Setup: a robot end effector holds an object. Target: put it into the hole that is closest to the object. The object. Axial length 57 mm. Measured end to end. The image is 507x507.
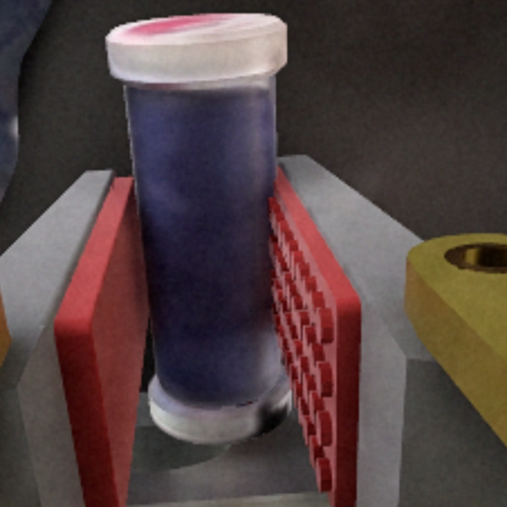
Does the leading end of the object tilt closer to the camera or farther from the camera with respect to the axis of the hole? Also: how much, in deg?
Farther, 23 degrees
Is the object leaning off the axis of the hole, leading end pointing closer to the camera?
No
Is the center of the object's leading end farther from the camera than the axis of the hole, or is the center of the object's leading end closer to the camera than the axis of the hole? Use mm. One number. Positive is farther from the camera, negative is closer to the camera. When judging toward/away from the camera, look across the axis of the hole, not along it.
+4.3
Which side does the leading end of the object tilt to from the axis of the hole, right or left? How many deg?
Right, 2 degrees
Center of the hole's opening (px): [144, 446]
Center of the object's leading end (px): [221, 407]
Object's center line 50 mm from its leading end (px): [201, 91]
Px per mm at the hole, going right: 6.3
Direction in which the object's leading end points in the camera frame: [0.06, 0.85, 0.53]
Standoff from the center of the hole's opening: 4.4 mm
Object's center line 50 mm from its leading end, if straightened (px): [203, 90]
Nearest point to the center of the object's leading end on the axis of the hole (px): [142, 419]
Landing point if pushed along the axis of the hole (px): [222, 433]
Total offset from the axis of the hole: 13.5 mm
